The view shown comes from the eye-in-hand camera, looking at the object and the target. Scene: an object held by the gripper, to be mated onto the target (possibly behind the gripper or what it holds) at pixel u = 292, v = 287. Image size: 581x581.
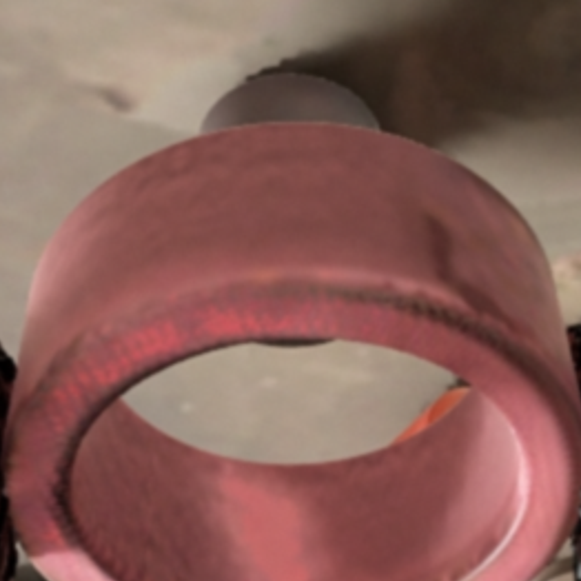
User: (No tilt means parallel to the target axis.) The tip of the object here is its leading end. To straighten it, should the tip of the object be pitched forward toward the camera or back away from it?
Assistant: The tip should be pitched forward toward the camera.

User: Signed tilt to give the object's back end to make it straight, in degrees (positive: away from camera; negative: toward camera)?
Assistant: +6°
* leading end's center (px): (295, 331)
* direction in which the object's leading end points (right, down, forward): [-0.06, -0.68, 0.73]
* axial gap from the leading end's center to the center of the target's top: 7.7 mm
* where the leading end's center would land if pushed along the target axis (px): (294, 287)
